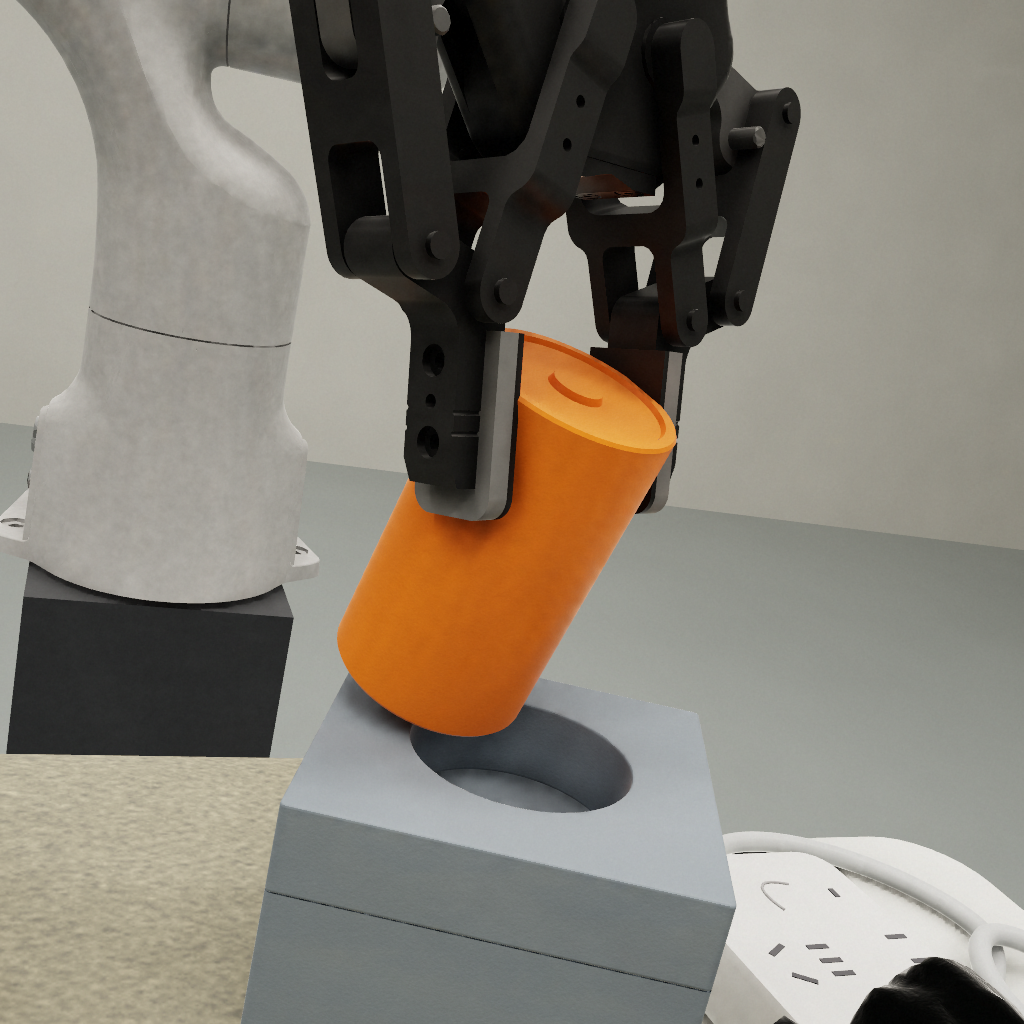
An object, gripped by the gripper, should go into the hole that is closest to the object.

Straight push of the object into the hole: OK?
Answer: Not yet. Swing the object's top 14° left and 11° to the far side, pivoting on its lower end. Move the object 25.6 mm right and 16.2 mm to the near side. Then slide it straight in.
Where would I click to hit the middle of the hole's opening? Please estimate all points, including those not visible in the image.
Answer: [522, 750]
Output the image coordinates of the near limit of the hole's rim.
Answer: [515, 806]
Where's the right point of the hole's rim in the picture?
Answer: [633, 775]
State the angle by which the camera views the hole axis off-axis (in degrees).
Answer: 64
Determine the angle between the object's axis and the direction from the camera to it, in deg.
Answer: 56
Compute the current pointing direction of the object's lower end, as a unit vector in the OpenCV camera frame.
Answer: [-0.42, 0.80, 0.43]
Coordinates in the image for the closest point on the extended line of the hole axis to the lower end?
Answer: [529, 717]
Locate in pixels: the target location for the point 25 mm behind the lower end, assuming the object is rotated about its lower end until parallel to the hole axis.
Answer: [450, 570]
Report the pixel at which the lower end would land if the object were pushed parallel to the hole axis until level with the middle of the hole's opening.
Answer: [423, 698]
